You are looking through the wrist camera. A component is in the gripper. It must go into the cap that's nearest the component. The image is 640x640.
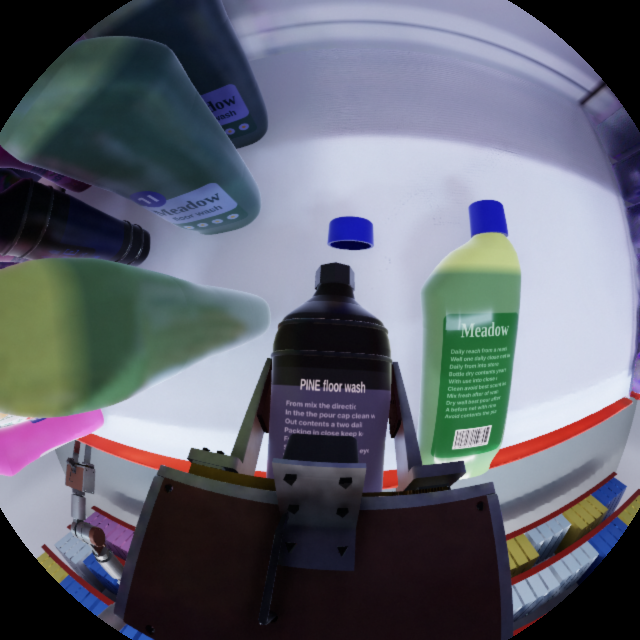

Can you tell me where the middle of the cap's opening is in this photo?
x=350, y=245
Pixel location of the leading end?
x=335, y=272
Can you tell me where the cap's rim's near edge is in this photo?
x=351, y=240
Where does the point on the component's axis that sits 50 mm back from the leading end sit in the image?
x=332, y=341
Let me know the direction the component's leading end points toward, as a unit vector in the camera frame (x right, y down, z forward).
[0.06, -0.95, 0.32]
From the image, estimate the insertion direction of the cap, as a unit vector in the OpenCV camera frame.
[0.04, -1.00, -0.08]
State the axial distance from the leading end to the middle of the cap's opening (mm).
18.9 mm
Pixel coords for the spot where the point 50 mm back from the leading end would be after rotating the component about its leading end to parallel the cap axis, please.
x=332, y=342
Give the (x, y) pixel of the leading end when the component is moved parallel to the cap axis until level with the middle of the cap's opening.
x=336, y=246
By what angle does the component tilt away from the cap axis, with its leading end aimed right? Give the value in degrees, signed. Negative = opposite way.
-1
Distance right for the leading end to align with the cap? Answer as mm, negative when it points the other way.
10.1
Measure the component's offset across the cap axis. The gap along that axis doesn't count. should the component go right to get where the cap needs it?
yes
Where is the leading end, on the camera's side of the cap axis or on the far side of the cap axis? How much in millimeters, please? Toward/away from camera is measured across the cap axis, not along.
Hard to tell from this view: somewhere between 4.0 mm to the camera's side and 9.0 mm to the far side. I'd look again from closer, or from another side.
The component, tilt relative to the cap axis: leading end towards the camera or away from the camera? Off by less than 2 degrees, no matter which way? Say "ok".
away
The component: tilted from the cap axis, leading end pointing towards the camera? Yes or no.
no
